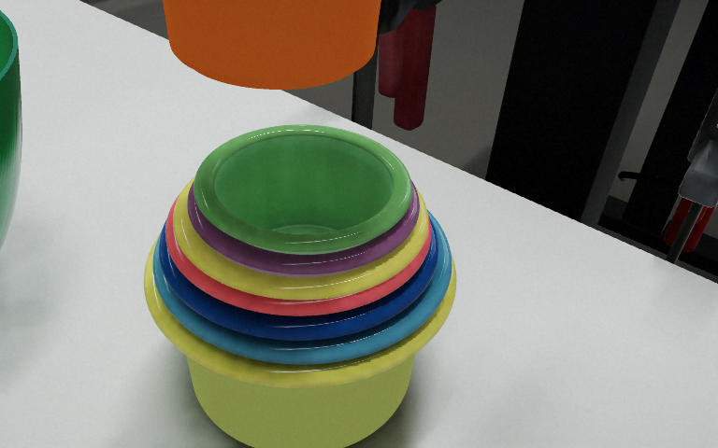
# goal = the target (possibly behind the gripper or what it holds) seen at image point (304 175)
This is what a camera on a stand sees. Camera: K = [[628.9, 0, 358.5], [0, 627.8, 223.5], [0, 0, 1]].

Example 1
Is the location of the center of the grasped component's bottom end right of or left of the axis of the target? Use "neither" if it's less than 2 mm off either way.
left
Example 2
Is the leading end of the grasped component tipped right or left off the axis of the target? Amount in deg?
0°
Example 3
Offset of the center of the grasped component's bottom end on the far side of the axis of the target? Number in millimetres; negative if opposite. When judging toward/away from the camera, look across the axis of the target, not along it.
-6.4
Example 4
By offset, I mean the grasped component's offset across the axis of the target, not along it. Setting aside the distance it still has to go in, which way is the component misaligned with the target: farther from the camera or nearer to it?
Nearer
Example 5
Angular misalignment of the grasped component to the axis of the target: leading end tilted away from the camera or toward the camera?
toward
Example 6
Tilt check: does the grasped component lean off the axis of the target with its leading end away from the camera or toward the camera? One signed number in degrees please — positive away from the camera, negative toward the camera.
-2
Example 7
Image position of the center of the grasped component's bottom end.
(274, 53)
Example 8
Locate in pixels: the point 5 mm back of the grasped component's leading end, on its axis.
(274, 29)
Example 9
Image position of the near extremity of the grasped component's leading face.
(272, 93)
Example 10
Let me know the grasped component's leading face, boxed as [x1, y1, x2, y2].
[176, 21, 369, 93]
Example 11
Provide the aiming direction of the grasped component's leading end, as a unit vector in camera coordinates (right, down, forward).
[-0.07, 0.81, 0.59]
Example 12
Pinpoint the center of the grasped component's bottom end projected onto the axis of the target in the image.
(305, 42)
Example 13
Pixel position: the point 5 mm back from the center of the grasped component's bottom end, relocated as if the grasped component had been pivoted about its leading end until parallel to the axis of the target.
(274, 30)
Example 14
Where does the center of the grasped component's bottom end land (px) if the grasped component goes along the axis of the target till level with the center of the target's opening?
(277, 189)
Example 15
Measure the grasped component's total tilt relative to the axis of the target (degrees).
2°
